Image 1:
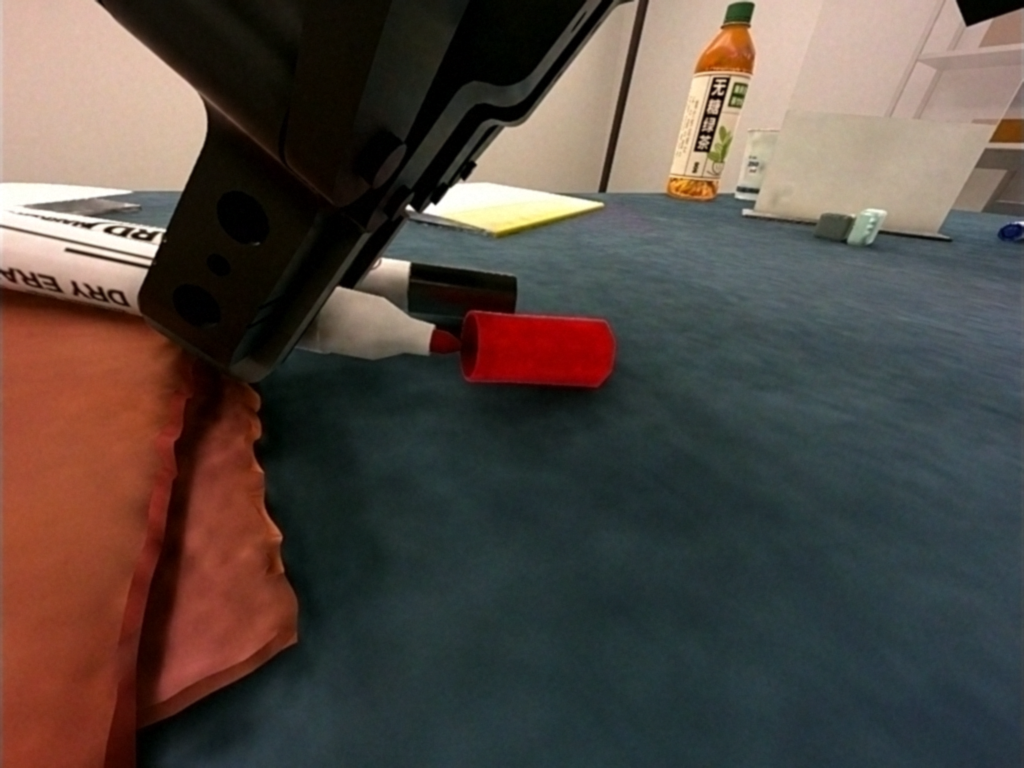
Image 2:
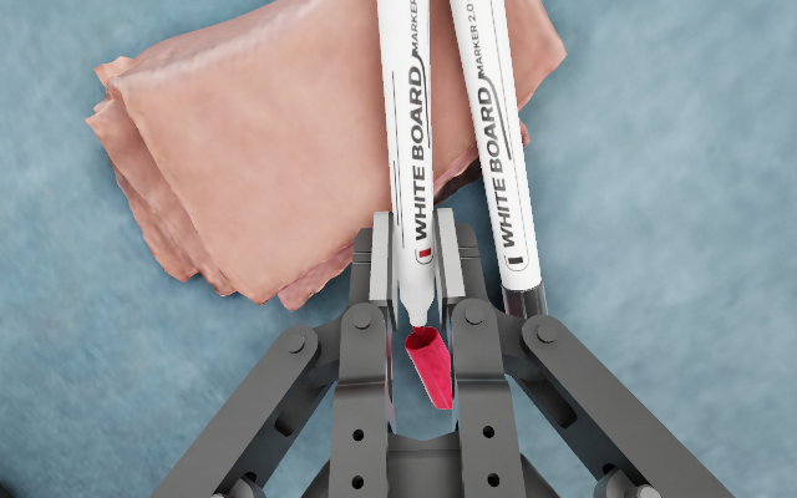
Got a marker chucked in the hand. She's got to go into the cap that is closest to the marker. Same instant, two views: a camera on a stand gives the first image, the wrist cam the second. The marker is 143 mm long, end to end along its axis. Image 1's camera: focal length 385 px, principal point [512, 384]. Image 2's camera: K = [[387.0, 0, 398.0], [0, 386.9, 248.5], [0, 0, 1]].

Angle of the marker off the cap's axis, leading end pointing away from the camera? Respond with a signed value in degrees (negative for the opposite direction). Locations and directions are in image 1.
-19

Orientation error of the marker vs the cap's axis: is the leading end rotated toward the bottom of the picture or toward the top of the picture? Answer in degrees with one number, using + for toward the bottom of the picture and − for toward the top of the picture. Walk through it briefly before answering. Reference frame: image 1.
Leading end at [461, 346]
50 mm back along its center line: [209, 293]
If it were straight, that would be at [151, 330]
The difference has a component of 44.6 px toward the top of the picture
At about 5.72 px/mm, that's 44.6 / 5.72 = 7.8 mm
Its tail end leans asin(7.8 / 50) = 9° that way, so its leading end points toward the bottom of the picture
=> +9

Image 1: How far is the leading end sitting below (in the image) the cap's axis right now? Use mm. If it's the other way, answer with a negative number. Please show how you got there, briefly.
Leading end at [461, 346], cap at [468, 345]
Gap along the axis ≈ 1.7 mm
Pushed straight in, it lands at [468, 347]
Its miss has a component of 1.3 px toward the bottom of the picture
Scale that way ≈ 4.81 px/mm
Offset = 1.3 / 4.81 = 0.3 mm
=> +0.3
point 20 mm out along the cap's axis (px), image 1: [366, 340]
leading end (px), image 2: [419, 334]
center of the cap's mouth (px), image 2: [421, 338]
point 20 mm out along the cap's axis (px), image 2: [400, 297]
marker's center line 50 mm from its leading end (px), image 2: [413, 215]
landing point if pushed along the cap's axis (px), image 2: [420, 338]

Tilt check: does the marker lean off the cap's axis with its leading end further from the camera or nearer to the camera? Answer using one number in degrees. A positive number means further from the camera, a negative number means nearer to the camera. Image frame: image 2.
+6

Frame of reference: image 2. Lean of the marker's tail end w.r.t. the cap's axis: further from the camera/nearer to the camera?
nearer

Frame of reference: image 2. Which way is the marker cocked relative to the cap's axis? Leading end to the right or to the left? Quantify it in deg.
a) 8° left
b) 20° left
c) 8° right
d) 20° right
b

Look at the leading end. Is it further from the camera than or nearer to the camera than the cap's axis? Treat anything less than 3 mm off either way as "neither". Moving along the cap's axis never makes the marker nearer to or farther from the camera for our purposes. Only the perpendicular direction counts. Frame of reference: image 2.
neither
